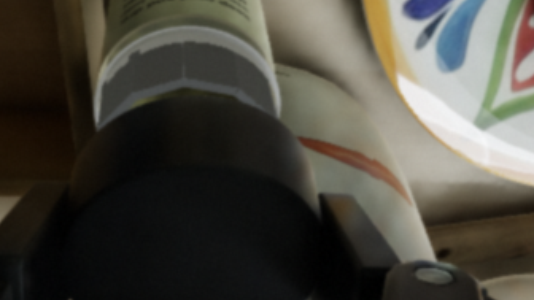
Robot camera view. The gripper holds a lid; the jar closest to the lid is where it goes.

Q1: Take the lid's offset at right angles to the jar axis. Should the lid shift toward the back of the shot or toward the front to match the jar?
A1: Toward the back
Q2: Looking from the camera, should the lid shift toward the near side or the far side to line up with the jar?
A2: Far side
